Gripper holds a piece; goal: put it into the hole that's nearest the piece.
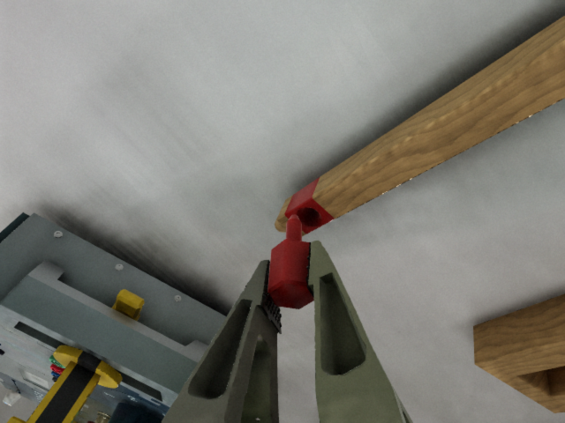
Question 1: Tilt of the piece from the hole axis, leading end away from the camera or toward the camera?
away
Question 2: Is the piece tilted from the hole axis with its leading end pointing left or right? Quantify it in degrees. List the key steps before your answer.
Leading end at [294, 216]
30 mm back along its center line: [293, 267]
If it were straight, that would be at [273, 267]
The difference has a component of 18.7 px right
At about 2.48 px/mm, that's 18.7 / 2.48 = 7.5 mm
Its tail end leans asin(7.5 / 30) = 14° that way, so its leading end points left
So: 14 degrees left
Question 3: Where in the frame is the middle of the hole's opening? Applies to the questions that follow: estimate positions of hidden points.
[309, 217]
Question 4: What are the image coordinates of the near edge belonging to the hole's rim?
[312, 209]
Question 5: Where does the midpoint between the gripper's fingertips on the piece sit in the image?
[292, 258]
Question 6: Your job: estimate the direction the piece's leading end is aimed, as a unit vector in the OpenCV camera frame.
[0.04, -0.67, 0.74]
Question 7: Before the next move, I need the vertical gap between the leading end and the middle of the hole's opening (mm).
5.0
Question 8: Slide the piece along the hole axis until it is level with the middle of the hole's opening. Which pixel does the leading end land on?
[297, 209]
